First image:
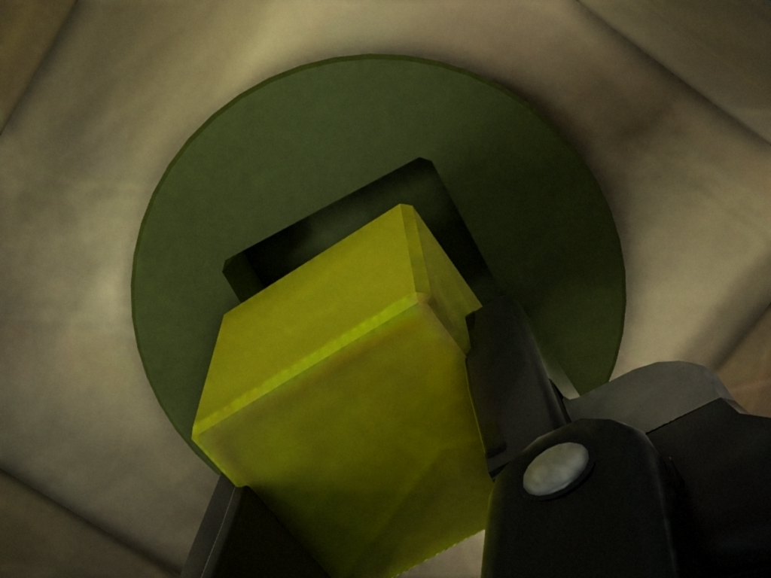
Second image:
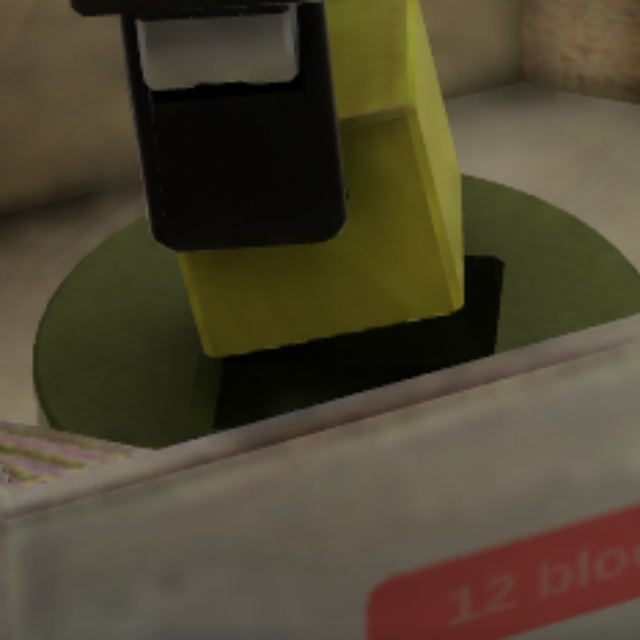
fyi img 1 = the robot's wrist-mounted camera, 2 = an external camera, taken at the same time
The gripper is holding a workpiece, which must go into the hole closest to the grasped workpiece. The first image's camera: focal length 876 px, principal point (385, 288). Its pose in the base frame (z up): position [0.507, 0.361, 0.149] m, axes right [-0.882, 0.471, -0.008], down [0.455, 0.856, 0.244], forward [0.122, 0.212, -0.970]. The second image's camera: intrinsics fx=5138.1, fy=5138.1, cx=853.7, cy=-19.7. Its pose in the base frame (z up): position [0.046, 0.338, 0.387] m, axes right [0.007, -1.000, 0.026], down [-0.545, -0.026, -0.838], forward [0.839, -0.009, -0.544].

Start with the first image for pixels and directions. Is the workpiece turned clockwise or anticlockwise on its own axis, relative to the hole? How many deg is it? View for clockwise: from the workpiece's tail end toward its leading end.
anticlockwise, 5°
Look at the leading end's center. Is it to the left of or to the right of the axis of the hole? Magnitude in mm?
left, 0.3 mm
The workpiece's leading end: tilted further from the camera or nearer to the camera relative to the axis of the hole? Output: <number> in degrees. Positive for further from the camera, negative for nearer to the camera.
-11
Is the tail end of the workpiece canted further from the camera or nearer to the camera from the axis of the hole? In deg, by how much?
further, 11°
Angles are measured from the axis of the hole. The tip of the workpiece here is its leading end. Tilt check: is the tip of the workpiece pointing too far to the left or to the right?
left
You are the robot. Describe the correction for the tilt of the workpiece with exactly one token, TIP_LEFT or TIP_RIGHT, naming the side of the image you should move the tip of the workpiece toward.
TIP_RIGHT
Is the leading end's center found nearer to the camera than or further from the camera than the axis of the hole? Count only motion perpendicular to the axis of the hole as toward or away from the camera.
further
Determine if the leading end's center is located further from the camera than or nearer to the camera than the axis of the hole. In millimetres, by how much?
further, 1.6 mm
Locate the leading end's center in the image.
(374, 340)
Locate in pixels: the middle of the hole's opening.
(377, 310)
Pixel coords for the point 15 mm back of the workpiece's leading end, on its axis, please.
(378, 399)
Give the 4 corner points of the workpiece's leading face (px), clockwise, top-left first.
(218, 316), (408, 195), (523, 364), (344, 466)
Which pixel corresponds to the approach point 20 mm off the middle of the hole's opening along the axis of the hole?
(375, 353)
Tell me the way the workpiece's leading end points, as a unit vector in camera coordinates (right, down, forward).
[-0.04, -0.43, 0.90]
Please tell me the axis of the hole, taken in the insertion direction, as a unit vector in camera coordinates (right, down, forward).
[0.01, -0.24, 0.97]
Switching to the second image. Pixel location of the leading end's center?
(336, 267)
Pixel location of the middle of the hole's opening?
(348, 340)
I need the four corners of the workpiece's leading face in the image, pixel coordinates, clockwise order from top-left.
(213, 222), (462, 175), (466, 315), (206, 364)
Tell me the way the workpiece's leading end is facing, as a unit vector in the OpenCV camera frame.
[0.17, 0.85, 0.50]
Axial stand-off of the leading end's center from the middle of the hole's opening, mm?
9.6 mm
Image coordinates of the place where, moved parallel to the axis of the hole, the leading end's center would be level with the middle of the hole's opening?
(339, 334)
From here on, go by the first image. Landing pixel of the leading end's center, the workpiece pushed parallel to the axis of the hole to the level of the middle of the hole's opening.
(375, 321)
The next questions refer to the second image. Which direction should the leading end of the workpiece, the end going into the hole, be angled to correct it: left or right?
left
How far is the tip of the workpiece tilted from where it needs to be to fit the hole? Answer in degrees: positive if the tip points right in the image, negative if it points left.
+11°
